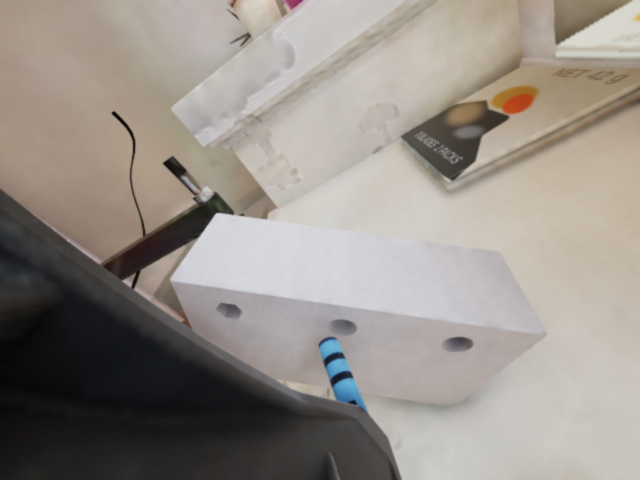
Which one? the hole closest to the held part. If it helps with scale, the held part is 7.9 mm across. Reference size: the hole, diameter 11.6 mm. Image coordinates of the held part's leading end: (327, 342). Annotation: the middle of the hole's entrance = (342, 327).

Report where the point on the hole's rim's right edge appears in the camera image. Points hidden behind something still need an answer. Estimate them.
(357, 329)

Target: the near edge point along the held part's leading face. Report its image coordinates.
(327, 336)

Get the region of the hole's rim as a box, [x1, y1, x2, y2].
[327, 319, 357, 335]

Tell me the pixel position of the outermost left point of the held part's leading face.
(318, 345)

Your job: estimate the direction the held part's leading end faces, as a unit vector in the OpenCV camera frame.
[-0.30, -0.55, 0.78]

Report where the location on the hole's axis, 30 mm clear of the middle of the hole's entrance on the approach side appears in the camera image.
(337, 416)

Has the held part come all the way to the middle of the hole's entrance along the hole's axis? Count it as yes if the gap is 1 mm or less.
no

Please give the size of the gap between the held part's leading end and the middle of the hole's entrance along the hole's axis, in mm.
6.2

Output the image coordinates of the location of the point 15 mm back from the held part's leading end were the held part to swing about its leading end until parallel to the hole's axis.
(323, 384)

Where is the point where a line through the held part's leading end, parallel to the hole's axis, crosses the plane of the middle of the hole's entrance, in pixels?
(328, 327)

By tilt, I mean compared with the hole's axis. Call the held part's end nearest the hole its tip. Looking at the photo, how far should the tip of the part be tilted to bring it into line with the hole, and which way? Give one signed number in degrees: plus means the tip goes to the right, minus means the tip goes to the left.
24°

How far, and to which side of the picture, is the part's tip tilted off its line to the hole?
24° to the left
